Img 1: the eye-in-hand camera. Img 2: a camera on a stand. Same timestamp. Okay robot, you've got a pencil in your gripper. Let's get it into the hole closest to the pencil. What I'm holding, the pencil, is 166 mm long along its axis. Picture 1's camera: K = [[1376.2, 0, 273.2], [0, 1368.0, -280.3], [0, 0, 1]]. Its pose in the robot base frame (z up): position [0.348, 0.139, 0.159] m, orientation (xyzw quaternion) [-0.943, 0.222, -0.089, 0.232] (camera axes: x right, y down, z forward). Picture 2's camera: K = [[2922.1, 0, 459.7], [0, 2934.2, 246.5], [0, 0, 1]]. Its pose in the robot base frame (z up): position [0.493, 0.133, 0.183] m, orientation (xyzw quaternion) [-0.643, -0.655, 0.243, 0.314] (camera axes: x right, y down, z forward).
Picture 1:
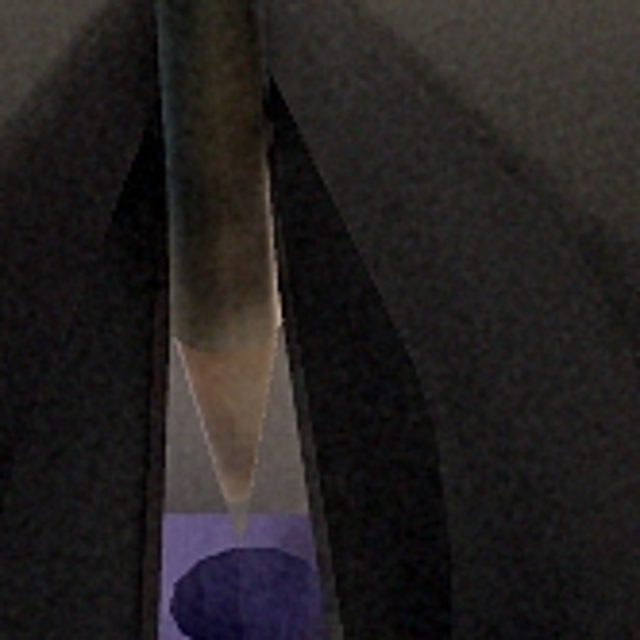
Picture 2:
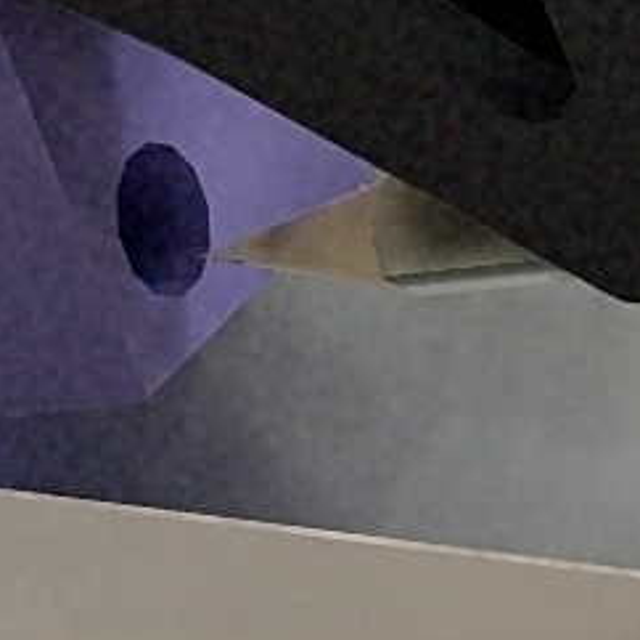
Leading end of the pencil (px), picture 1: (240, 549)
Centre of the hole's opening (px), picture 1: (246, 596)
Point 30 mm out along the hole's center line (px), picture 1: (217, 166)
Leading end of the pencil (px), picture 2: (200, 256)
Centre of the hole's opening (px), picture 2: (164, 219)
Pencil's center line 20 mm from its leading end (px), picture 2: (454, 227)
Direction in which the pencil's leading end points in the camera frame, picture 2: [-0.86, 0.10, 0.50]
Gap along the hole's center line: 1.1 mm
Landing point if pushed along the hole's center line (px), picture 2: (186, 258)
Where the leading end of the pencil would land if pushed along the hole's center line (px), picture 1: (241, 564)

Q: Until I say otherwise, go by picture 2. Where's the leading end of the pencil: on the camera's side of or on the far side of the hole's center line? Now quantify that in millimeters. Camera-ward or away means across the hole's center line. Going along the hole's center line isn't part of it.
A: Far side, 1.9 mm

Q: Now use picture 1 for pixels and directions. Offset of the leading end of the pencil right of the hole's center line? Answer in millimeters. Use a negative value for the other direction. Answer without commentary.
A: -0.2

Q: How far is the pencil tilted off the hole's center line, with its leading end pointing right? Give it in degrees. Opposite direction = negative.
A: -0.4

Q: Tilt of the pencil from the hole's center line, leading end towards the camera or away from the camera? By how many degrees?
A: Towards, 1.2 degrees

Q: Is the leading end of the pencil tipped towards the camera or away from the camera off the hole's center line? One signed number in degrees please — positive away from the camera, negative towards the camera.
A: -1.2
